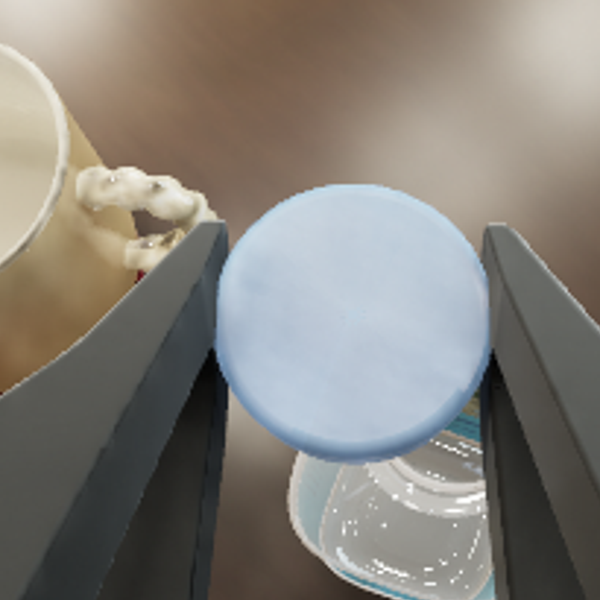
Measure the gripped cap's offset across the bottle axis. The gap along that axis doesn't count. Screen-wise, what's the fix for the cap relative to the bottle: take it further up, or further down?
Take it further up on the screen.
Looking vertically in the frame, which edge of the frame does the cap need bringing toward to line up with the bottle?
The top edge
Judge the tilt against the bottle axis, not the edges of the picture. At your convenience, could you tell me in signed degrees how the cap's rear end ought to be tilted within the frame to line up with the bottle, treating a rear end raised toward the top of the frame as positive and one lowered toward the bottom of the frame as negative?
+8°
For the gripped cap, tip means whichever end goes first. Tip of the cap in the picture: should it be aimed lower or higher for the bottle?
lower
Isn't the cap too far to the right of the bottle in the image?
No
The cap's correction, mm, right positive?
15.7 mm
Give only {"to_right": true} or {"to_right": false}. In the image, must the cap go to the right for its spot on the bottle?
{"to_right": true}
